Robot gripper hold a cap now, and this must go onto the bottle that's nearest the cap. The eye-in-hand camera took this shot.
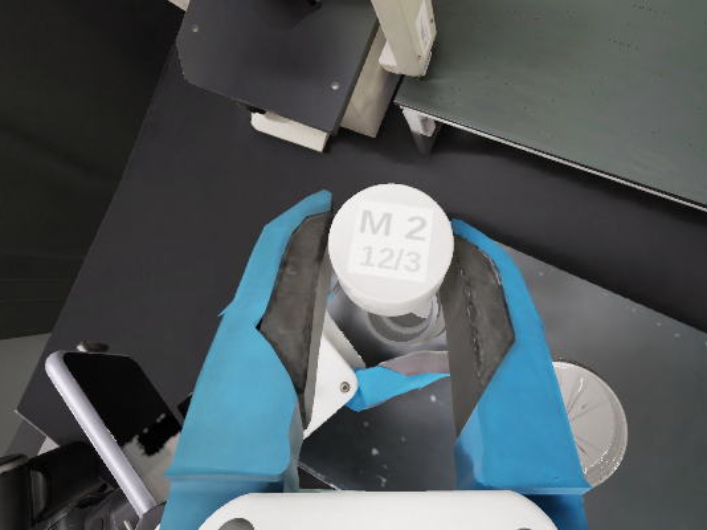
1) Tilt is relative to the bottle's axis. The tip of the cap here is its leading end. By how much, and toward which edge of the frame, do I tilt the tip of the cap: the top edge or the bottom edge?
12.7° toward the top edge

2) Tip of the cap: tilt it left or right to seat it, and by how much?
Right by 10.4°

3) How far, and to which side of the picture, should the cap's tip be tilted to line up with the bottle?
10.4° to the right

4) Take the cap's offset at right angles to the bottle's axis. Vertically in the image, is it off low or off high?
High

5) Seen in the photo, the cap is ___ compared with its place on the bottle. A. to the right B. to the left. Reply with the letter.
A
